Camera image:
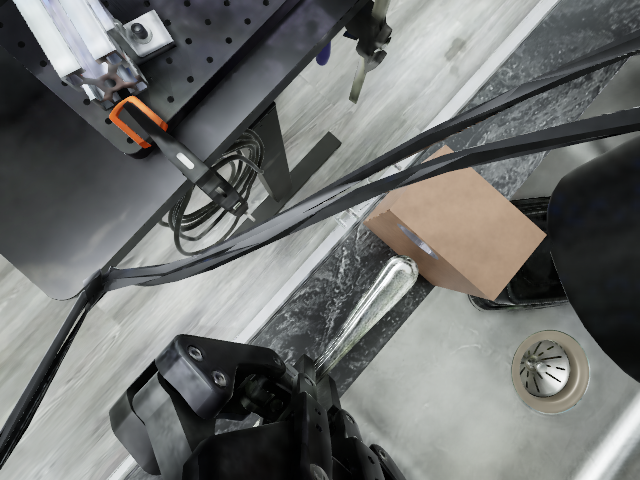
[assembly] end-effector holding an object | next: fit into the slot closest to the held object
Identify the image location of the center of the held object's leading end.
[412, 259]
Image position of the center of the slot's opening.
[417, 241]
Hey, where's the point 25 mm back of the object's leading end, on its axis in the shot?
[386, 289]
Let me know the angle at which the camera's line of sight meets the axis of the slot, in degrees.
73
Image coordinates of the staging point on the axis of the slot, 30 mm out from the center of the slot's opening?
[386, 279]
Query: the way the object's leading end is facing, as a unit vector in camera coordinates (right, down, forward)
[0.66, -0.75, 0.04]
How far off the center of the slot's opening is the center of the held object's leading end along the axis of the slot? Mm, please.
8.6 mm
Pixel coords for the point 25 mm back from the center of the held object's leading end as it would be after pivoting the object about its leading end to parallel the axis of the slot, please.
[387, 289]
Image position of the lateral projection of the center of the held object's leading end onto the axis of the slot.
[408, 252]
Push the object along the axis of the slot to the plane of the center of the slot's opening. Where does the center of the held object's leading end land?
[421, 249]
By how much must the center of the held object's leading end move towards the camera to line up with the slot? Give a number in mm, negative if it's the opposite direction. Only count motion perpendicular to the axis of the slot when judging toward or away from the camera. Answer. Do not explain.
9.0
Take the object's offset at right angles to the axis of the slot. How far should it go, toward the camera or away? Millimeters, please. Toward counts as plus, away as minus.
+9.0 mm
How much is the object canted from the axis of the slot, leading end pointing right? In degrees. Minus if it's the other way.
0
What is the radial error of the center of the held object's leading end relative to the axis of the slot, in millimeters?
10.1
